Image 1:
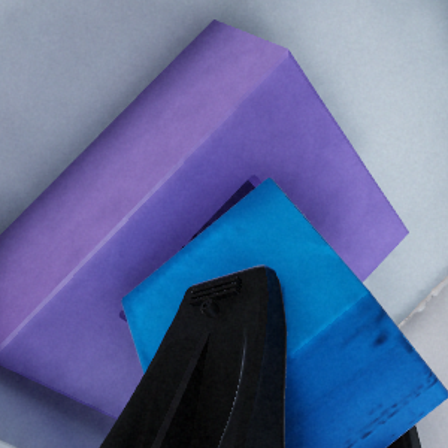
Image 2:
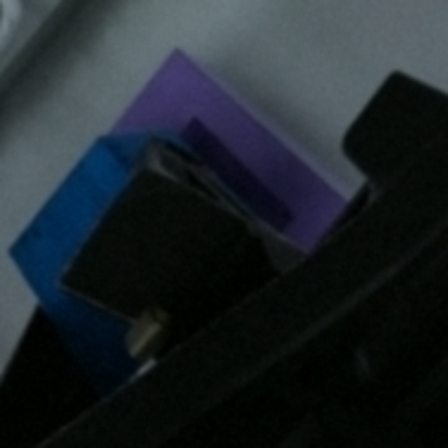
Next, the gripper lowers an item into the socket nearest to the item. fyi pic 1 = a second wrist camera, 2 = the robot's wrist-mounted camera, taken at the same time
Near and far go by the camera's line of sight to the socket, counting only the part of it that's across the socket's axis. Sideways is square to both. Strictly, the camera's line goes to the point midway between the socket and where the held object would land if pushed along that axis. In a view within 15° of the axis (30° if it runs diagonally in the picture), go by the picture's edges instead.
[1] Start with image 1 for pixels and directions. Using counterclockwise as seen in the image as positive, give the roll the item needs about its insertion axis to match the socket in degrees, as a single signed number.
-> 2
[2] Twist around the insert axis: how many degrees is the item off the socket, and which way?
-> 2°, clockwise
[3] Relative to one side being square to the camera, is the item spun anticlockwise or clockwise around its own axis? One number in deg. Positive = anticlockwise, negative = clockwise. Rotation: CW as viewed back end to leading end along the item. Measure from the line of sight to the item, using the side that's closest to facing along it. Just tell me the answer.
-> 11
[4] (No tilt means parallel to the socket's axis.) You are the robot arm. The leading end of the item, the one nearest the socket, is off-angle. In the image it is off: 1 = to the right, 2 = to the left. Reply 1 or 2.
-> 1
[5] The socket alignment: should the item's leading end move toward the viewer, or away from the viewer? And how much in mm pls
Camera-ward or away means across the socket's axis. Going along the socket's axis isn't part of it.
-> Away, 6 mm
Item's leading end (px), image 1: (245, 287)
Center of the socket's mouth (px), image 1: (239, 289)
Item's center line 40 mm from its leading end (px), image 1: (309, 395)
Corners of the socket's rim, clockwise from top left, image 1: (253, 173), (337, 268), (227, 386), (116, 315)
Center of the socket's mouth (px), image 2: (197, 212)
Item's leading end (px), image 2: (173, 221)
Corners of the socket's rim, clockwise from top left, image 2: (194, 115), (296, 216), (200, 322), (117, 208)
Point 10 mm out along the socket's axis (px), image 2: (185, 214)
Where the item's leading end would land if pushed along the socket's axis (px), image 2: (183, 220)
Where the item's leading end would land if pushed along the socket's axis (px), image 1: (232, 273)
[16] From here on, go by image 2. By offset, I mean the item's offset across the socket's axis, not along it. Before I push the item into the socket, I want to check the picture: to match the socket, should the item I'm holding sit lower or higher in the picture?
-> higher
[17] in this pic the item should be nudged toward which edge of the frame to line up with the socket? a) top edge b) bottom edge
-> a
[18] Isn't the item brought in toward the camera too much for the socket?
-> No
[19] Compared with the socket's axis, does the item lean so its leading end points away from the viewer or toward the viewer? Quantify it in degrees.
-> Away, 3°
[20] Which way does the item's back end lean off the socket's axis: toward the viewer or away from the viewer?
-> Toward
